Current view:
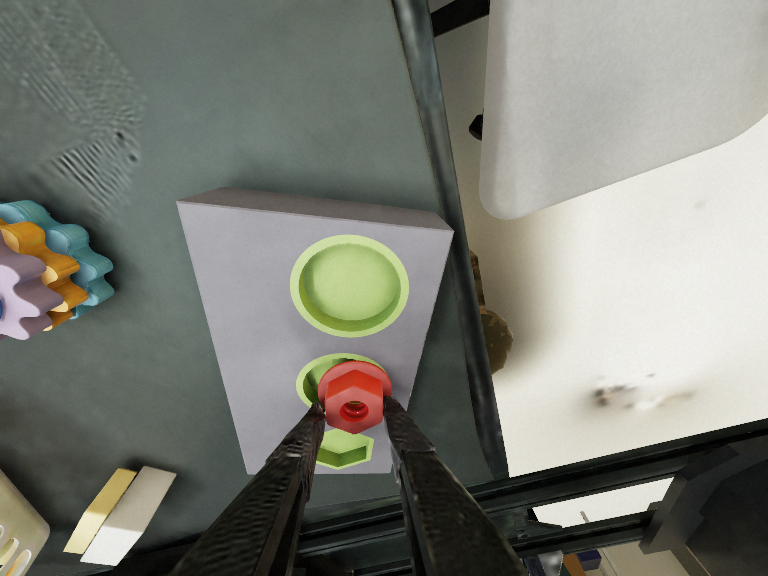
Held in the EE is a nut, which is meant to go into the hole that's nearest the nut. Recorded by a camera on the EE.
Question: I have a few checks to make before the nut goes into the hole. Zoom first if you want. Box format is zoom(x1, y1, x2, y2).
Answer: zoom(260, 300, 450, 490)
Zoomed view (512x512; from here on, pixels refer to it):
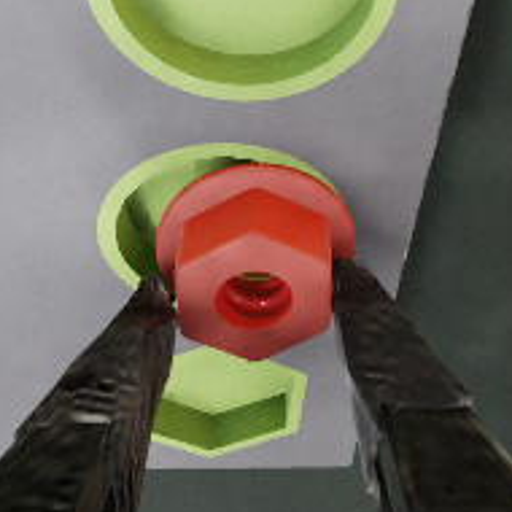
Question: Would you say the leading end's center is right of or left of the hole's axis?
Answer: Right
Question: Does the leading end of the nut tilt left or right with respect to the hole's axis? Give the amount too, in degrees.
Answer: 1° right
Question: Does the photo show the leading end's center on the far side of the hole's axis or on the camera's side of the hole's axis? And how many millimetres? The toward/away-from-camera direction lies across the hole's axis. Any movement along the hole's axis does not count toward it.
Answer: 1.7 mm to the camera's side
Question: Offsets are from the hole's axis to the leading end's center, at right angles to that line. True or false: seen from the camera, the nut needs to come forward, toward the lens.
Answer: False
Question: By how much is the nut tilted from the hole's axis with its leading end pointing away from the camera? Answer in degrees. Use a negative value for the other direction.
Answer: 8
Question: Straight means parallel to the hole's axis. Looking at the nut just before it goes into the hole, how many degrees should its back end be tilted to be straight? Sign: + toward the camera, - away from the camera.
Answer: -8°
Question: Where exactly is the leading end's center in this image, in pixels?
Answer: (257, 240)
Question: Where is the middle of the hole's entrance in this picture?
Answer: (225, 236)
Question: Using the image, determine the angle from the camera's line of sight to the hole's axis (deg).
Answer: 51
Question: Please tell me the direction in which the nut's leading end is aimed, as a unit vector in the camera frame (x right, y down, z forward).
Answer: [-0.07, -0.37, 0.93]
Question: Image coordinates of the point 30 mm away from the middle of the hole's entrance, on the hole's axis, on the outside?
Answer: (209, 414)
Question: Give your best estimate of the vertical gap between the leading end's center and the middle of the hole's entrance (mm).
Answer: 2.2
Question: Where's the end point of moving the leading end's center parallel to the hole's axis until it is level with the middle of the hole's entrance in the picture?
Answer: (257, 230)
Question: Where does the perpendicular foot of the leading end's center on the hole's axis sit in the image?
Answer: (224, 246)
